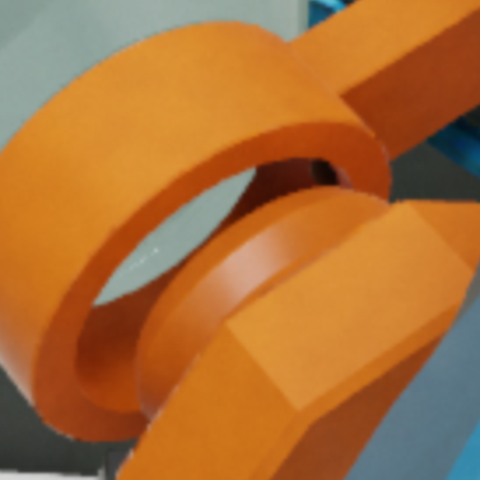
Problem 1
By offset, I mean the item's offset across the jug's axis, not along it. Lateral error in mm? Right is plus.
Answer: 2.1 mm
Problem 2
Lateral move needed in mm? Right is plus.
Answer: -2.1 mm
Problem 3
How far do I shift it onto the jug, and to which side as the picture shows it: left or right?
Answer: 2.1 mm to the left
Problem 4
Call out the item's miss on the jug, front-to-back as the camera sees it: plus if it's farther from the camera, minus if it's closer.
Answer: +4.7 mm
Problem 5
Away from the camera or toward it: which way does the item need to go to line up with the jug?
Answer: toward
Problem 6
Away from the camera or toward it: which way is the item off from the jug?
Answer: away
